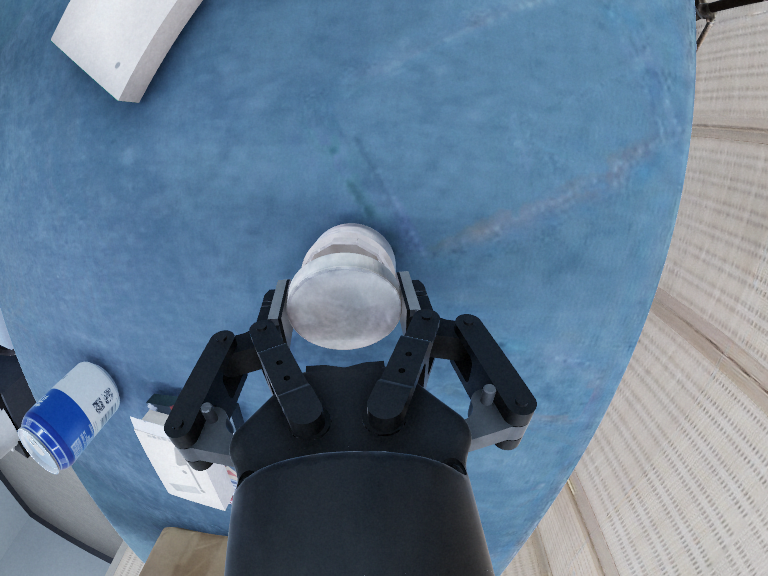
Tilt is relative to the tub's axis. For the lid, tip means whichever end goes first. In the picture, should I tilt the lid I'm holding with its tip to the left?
No
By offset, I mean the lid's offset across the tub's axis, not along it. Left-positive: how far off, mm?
-1.5 mm
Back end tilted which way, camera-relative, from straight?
Away from the camera.
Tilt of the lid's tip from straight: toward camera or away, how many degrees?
Toward, 15°
